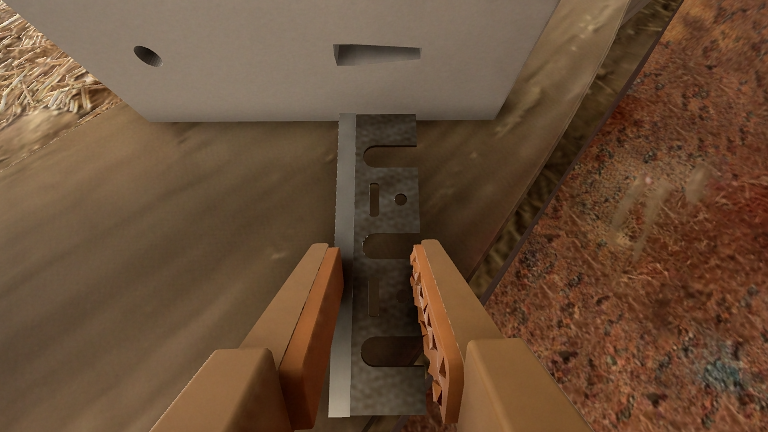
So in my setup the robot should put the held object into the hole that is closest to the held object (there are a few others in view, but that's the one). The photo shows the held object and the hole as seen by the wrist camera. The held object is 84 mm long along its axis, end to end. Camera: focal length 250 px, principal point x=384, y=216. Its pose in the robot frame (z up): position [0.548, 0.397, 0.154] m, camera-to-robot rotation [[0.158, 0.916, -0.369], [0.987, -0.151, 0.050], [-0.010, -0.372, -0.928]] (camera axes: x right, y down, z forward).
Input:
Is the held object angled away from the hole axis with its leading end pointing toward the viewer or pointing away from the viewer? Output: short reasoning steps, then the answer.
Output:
If it were straight, the held object would be seen about 46° from end-on
It's seen about 56° from end-on
Its tail end leans 56 - 46 = 10° away from the viewer, so its leading end points toward the viewer
Answer: toward
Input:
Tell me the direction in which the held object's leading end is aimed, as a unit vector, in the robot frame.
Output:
[-0.97, 0.15, 0.17]
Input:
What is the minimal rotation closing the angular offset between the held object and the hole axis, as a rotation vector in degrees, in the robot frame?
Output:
[-2, -10, 0]
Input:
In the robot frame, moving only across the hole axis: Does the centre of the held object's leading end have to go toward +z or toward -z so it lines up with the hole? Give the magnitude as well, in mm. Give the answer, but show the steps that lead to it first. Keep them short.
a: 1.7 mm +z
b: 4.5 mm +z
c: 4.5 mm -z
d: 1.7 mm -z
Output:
Move to the right ≈ -0.1 mm, along [0.15, 0.99, -0.04]
Move away from the viewer ≈ -4.5 mm, along [-0.01, -0.04, -1.00]
z: -0.1 × -0.04 + -4.5 × -1.0 = 4.5 mm
Answer: b
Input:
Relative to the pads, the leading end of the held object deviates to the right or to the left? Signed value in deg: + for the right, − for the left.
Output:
2
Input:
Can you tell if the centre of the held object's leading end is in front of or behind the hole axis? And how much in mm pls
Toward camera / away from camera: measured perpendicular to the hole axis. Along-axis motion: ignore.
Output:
4.5 mm behind
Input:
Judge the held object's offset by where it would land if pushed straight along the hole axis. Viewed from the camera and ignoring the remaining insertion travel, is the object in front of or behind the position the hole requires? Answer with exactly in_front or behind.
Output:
behind
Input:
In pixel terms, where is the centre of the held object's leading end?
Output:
x=377, y=115
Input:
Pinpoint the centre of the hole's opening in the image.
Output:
x=377, y=55
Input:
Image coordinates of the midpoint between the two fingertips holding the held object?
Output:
x=376, y=265
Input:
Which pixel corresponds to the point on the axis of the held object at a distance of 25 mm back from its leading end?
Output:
x=377, y=189
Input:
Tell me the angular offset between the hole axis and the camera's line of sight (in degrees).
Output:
35
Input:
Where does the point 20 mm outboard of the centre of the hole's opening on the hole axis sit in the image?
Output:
x=377, y=99
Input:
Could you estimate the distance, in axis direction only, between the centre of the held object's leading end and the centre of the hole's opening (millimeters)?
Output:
22.0
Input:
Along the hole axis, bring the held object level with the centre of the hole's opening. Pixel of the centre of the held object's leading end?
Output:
x=377, y=67
